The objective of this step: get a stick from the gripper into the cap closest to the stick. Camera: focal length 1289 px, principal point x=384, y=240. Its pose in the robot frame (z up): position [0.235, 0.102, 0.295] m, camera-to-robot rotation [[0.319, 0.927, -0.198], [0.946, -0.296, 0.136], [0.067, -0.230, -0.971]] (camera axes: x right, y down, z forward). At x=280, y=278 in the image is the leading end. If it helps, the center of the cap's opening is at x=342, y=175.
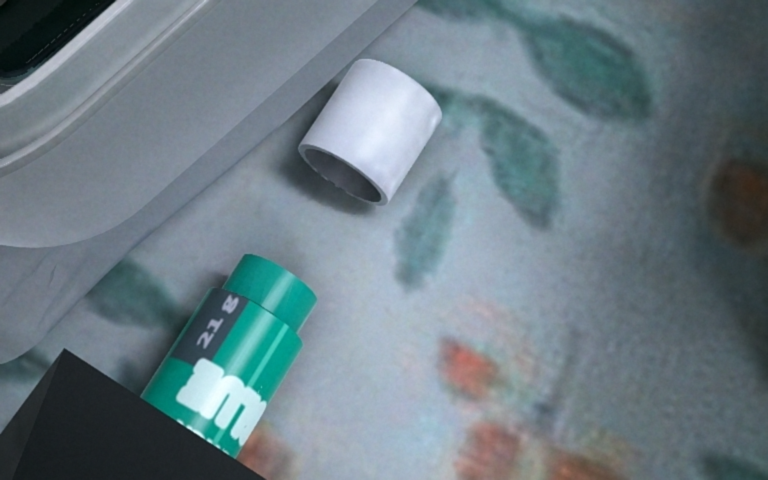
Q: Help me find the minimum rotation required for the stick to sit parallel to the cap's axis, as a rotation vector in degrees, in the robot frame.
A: [4, 3, -2]
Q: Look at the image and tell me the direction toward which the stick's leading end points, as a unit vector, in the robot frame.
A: [-0.66, 0.74, -0.09]
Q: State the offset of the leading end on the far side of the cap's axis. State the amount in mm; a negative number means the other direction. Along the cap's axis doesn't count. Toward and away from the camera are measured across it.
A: -3.0
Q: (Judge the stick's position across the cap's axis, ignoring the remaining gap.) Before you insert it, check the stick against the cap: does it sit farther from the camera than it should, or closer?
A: Closer
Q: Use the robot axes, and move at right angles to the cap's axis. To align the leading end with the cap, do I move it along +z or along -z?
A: -z
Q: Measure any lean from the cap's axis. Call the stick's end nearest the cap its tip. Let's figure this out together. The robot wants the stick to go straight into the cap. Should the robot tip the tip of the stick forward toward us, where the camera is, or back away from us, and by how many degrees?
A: Forward toward us, 6 degrees.
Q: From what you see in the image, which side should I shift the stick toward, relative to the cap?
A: The left
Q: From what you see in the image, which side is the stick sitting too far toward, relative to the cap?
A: The right
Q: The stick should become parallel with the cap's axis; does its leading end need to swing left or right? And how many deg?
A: right, 1°
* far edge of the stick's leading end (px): x=274, y=288
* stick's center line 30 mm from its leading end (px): x=208, y=394
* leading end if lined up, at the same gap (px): x=275, y=278
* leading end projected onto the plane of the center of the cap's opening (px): x=347, y=175
